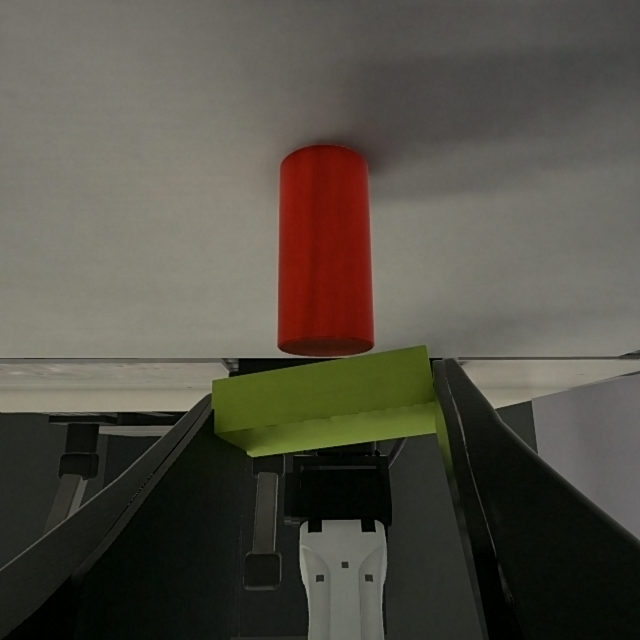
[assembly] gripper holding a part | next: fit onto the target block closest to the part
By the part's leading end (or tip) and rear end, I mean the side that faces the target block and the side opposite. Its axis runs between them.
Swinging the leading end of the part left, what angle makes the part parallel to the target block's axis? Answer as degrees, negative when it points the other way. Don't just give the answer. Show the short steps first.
Leading end at (327, 381)
10 mm back along its center line: (331, 420)
If it were straight, that would be at (328, 422)
The difference has a component of 2.7 px right
At about 4.16 px/mm, that's 2.7 / 4.16 = 0.6 mm
Its rear end leans asin(0.6 / 10) = 3° that way, so its leading end points left
Answer: -3
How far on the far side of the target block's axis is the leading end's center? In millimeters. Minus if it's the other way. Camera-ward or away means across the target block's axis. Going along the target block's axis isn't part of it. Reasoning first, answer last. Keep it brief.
Leading end at (327, 381), target block at (325, 348)
Gap along the axis ≈ 8.3 mm
Pushed straight on, it lands at (327, 348)
Its miss has a component of 0.2 px closer to the camera
Scale that way ≈ 0.79 px/mm
Offset = 0.2 / 0.79 = 0.3 mm
Answer: -0.3
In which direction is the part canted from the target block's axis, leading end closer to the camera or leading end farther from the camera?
Farther
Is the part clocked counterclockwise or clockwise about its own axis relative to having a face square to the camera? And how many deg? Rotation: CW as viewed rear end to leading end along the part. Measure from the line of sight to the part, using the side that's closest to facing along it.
12 deg counterclockwise
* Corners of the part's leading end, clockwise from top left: (211, 379), (426, 343), (433, 382), (251, 410)
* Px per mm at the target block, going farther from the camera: 0.8
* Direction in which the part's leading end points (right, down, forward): [-0.07, -0.88, 0.47]
